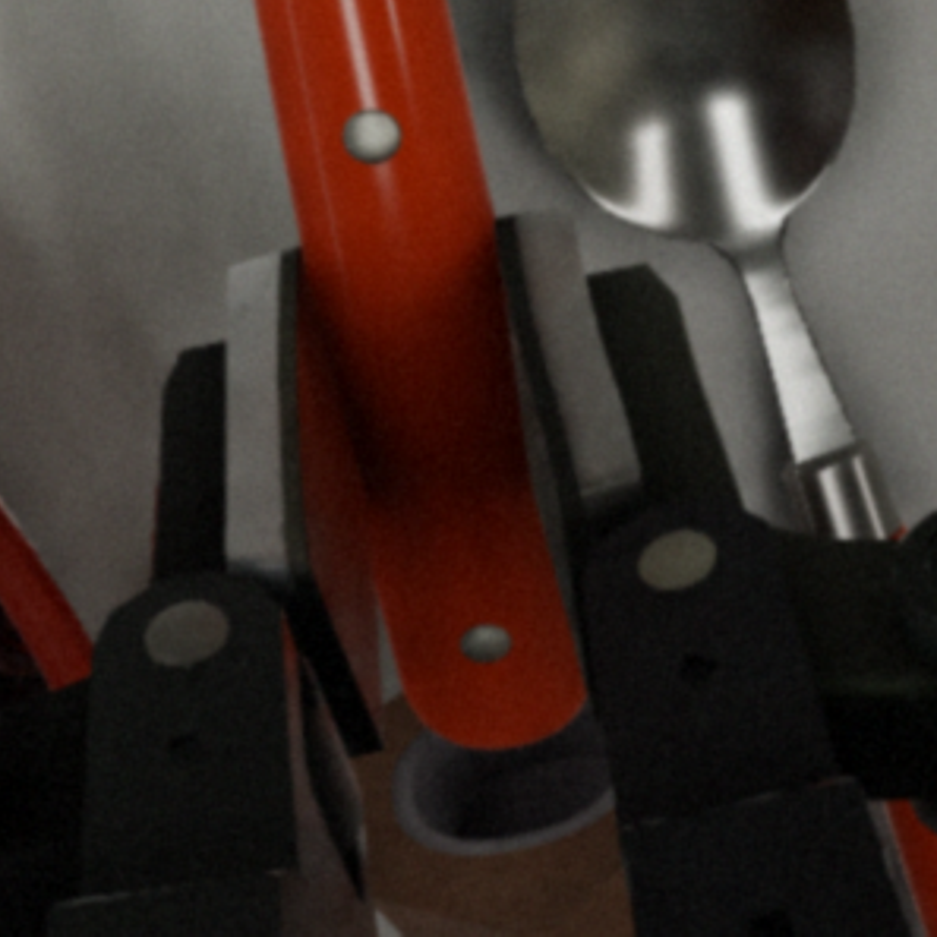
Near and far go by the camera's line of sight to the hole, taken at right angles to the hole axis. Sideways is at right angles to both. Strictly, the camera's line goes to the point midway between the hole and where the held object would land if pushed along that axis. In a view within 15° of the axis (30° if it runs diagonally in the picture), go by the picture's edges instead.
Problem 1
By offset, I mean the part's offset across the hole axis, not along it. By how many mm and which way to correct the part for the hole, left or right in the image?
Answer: 2.2 mm left
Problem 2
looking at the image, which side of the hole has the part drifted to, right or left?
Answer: right
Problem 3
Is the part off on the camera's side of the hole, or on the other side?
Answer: the camera's side
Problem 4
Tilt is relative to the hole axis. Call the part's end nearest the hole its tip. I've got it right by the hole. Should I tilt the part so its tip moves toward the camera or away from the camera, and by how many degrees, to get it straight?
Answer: Tip away from the camera, 11.8°
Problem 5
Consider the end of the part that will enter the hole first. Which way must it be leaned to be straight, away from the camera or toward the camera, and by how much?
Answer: Away from the camera, 11.8°
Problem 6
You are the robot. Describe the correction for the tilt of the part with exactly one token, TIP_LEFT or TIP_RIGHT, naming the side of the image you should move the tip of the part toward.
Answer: TIP_RIGHT
